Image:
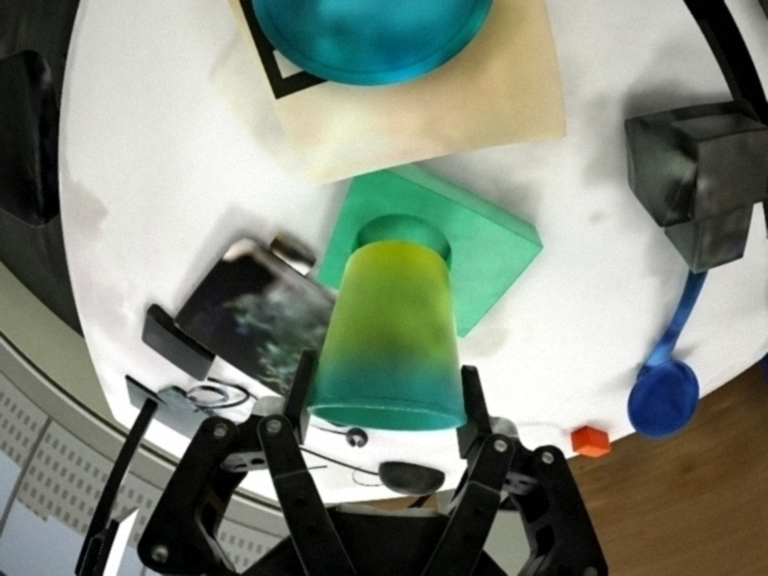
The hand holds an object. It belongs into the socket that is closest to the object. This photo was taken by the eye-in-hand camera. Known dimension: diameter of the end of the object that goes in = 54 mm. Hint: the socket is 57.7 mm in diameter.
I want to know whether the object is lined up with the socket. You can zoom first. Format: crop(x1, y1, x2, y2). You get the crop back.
crop(250, 130, 590, 470)
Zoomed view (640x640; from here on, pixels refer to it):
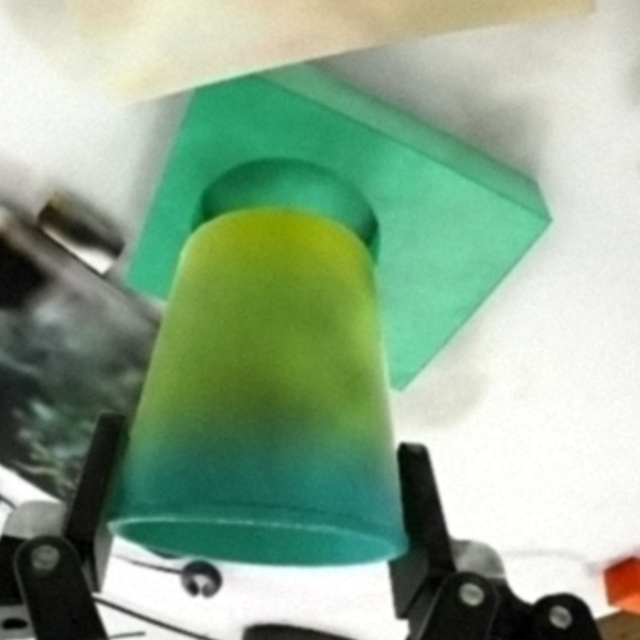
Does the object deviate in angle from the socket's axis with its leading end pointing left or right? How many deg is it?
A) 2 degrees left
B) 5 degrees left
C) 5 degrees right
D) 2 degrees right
B
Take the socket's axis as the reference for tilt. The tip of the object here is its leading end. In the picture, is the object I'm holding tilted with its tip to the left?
Yes
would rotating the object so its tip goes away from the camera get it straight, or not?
yes
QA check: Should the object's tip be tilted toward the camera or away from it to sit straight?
The tip should be tilted 16° away from the camera.
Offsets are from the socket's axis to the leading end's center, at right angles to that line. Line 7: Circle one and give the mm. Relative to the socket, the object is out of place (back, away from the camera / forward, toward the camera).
Forward, toward the camera, 7.3 mm
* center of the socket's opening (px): (284, 240)
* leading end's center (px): (277, 263)
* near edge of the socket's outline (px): (299, 158)
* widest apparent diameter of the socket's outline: 190 px
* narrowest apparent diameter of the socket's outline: 151 px
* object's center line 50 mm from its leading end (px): (263, 442)
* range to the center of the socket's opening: 18.8 cm
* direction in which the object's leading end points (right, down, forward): [0.08, -0.85, 0.51]
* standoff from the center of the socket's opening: 20.3 mm
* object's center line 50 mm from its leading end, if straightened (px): (249, 411)
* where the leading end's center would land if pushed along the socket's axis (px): (285, 220)
